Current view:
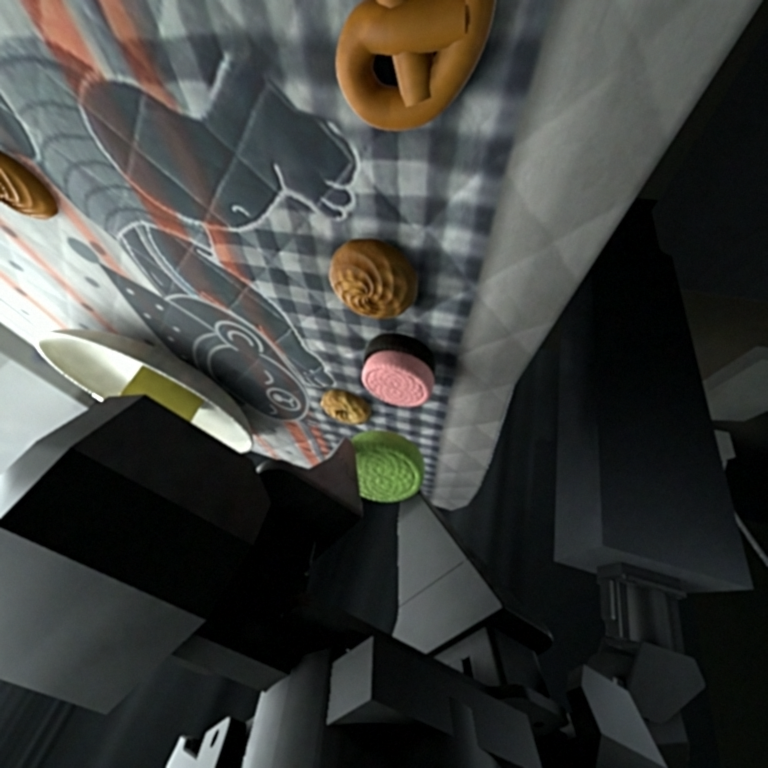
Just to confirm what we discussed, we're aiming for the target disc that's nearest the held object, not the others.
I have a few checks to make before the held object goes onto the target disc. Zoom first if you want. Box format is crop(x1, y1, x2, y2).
crop(320, 320, 530, 530)
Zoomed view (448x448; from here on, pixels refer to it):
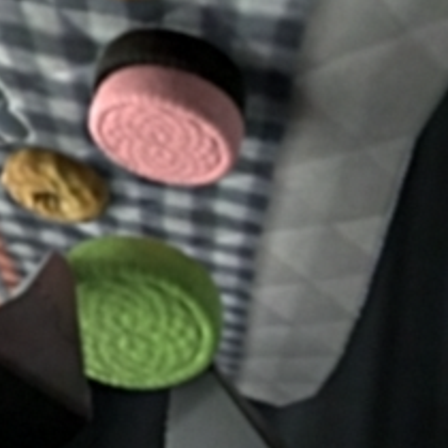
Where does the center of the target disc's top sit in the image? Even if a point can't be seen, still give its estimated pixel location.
(160, 145)
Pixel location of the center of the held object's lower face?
(135, 298)
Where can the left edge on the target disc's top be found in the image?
(89, 122)
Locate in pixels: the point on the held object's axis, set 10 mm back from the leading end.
(128, 332)
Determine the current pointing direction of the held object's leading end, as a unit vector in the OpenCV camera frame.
[0.15, -0.56, 0.81]
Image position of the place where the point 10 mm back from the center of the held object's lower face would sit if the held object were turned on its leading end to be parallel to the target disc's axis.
(122, 339)
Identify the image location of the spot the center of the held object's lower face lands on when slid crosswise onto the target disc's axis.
(114, 282)
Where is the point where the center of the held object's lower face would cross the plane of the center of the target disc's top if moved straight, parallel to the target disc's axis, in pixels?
(178, 164)
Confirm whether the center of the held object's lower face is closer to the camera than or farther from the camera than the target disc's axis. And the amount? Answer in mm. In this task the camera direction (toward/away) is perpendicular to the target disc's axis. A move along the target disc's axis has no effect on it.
6 mm farther
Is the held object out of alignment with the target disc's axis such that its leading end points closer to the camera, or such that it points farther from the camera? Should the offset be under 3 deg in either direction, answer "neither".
farther
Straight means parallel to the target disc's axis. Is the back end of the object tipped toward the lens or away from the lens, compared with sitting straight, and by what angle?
Toward the lens, 23.1°
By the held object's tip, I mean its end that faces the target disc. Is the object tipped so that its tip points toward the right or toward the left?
Its tip points toward the left.
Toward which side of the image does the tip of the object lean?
Left
